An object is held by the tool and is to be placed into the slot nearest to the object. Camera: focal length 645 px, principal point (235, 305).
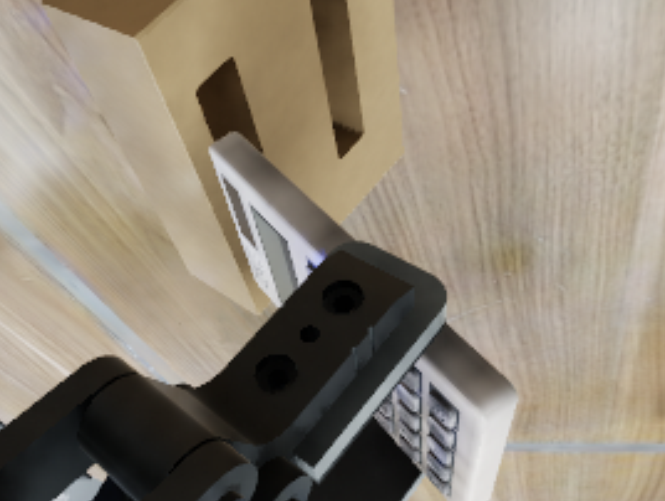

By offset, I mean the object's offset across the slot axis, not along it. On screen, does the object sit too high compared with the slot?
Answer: No

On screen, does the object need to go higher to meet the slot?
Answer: Yes

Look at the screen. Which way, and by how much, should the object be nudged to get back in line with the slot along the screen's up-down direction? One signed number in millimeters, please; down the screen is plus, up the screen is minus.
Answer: -11.4 mm

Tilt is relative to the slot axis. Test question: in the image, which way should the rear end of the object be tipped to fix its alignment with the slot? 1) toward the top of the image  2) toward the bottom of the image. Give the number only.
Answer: 1

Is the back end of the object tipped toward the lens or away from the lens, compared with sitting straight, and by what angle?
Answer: Toward the lens, 7.8°

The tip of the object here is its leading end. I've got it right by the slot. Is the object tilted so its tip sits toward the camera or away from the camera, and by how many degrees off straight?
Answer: Tip away from the camera, 7.8°

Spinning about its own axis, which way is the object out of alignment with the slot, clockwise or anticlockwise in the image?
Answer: It's out clockwise.

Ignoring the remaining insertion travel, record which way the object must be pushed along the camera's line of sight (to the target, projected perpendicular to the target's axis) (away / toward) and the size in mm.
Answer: Away, 2.3 mm

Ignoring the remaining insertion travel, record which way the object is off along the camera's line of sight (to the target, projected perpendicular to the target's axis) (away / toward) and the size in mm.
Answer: Toward, 2.3 mm
